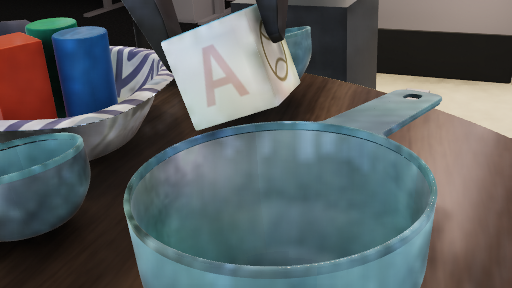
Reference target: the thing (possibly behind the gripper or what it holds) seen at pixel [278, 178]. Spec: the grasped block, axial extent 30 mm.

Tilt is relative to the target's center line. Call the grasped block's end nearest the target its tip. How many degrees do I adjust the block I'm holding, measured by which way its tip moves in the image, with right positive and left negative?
-17°
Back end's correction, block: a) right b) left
a
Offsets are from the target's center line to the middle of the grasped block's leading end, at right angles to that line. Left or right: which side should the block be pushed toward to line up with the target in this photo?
right
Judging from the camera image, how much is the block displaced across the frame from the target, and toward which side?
7.6 mm toward the left
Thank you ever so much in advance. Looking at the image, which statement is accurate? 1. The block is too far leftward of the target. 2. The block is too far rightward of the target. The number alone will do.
1
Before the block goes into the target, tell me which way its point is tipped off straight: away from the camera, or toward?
Toward
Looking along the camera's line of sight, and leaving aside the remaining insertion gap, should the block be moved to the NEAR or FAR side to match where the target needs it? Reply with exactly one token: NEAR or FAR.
NEAR
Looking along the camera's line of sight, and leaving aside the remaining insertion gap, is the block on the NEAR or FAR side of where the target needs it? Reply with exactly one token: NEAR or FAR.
FAR
